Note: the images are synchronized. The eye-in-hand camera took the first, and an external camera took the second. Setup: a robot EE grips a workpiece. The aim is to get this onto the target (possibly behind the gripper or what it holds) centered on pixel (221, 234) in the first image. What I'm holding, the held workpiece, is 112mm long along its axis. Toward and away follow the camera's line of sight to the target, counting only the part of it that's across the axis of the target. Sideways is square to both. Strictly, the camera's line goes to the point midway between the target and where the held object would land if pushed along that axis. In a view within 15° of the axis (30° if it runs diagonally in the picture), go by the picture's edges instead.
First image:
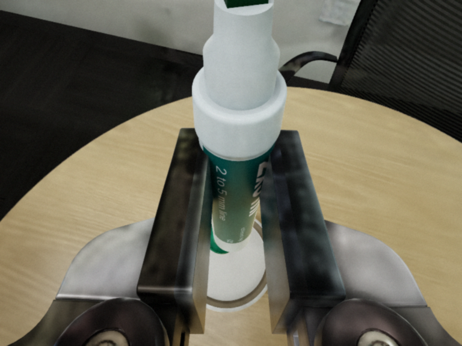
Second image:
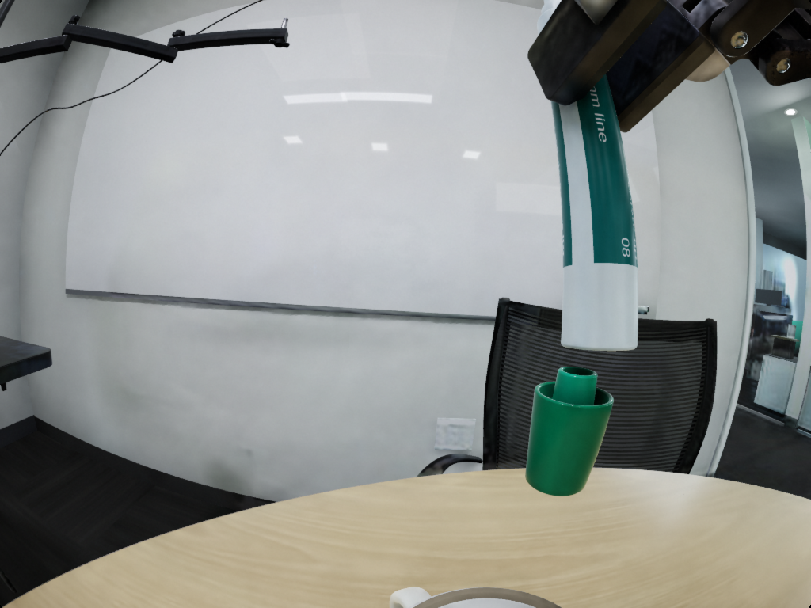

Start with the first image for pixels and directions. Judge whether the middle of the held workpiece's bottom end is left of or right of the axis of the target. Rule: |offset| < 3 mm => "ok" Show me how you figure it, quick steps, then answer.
Lower end at (231, 233), target at (221, 234)
Gap along the axis ≈ 5.3 mm
Pushed straight on, it lands at (231, 235)
Its miss has a component of 10.3 px right
Scale that way ≈ 1.94 px/mm
Offset = 10.3 / 1.94 = 5.3 mm
Answer: right
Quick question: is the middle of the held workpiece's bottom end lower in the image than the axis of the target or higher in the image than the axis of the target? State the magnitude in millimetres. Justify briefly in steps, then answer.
Lower end at (231, 233), target at (221, 234)
Gap along the axis ≈ 5.3 mm
Pushed straight on, it lands at (231, 235)
Its miss has a component of 1.1 px down in the image
Scale that way ≈ 1.98 px/mm
Offset = 1.1 / 1.98 = 0.6 mm
Answer: 0.6 mm lower
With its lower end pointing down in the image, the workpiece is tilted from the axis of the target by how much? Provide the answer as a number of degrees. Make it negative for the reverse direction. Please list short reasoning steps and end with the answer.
Lower end at (231, 233)
50 mm back along its center line: (234, 191)
If it were straight, that would be at (234, 208)
The difference has a component of 17.1 px up in the image
At about 3.07 px/mm, that's 17.1 / 3.07 = 5.6 mm
Its rear end leans asin(5.6 / 50) = 6° that way, so its lower end points down in the image
Answer: +6
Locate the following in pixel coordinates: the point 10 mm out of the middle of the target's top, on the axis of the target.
(220, 230)
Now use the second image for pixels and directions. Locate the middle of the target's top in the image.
(578, 370)
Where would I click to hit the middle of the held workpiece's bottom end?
(598, 347)
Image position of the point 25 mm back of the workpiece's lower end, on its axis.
(599, 238)
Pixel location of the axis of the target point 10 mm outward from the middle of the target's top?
(584, 326)
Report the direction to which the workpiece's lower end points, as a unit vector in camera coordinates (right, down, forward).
[-0.03, 1.00, -0.02]
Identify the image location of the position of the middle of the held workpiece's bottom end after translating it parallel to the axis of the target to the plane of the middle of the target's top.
(595, 369)
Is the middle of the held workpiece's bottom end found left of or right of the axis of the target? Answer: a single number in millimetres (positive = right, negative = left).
+4.0
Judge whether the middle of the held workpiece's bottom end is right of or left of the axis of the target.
right
